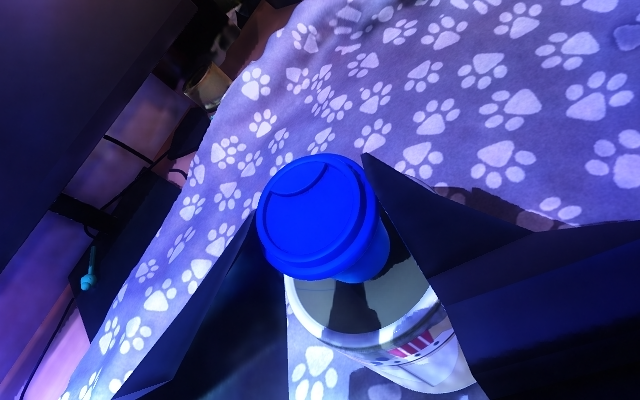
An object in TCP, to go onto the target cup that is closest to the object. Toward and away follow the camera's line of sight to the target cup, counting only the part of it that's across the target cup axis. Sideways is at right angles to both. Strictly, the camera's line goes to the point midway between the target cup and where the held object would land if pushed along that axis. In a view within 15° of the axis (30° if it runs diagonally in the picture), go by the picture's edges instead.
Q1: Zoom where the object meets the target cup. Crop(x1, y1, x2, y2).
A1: crop(200, 10, 580, 390)
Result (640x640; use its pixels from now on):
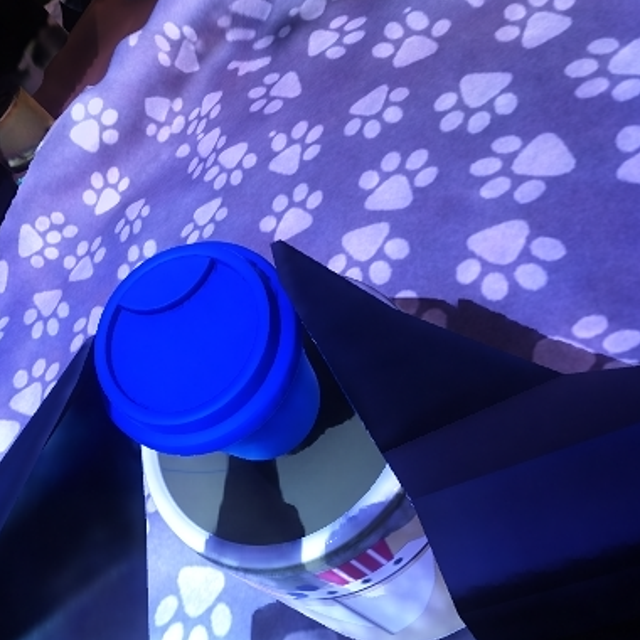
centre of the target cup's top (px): (266, 403)
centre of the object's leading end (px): (262, 401)
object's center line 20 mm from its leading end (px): (230, 374)
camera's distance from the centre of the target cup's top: 14.6 cm
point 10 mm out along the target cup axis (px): (245, 387)
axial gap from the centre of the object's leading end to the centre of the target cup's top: 8 mm
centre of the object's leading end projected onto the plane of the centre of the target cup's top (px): (278, 413)
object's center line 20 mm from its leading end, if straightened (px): (214, 364)
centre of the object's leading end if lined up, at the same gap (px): (250, 391)

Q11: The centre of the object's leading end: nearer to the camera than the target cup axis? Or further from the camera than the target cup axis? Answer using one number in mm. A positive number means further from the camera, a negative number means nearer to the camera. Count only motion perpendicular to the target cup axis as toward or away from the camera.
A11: -5

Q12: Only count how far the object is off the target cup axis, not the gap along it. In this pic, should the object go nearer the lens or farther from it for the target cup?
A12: Farther

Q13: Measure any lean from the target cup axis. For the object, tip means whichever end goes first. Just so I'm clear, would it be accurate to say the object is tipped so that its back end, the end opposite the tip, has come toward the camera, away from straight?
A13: Yes

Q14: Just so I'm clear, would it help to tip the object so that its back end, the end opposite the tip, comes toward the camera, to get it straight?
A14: No

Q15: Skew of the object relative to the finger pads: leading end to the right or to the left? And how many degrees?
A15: left, 2°
